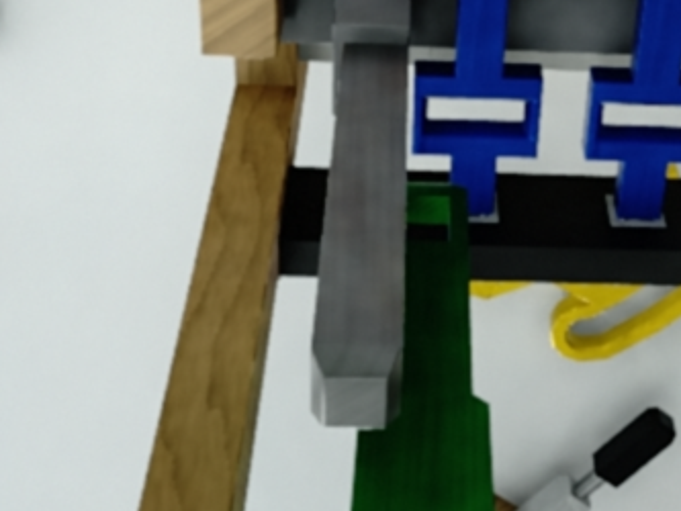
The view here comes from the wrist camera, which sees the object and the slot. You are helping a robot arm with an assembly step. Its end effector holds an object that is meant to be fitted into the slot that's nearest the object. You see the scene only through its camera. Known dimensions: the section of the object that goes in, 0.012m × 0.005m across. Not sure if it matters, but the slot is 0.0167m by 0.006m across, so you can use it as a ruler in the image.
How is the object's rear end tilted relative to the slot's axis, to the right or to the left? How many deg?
left, 0.4°
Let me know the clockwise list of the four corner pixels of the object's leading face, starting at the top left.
[396, 177], [461, 179], [460, 197], [395, 195]
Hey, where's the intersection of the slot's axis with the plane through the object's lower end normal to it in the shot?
[480, 191]
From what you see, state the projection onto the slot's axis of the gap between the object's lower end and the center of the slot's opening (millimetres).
22.5 mm
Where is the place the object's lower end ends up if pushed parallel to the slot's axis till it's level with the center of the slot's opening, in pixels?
[428, 114]
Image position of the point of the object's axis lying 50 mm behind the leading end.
[424, 380]
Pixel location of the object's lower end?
[428, 187]
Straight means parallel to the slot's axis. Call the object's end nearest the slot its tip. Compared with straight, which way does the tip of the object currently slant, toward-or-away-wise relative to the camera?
Away from the camera
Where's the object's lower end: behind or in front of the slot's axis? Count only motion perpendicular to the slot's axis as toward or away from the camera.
in front
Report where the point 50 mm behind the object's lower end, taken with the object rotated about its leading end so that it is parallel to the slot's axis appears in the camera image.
[428, 402]
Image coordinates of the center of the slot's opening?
[476, 118]
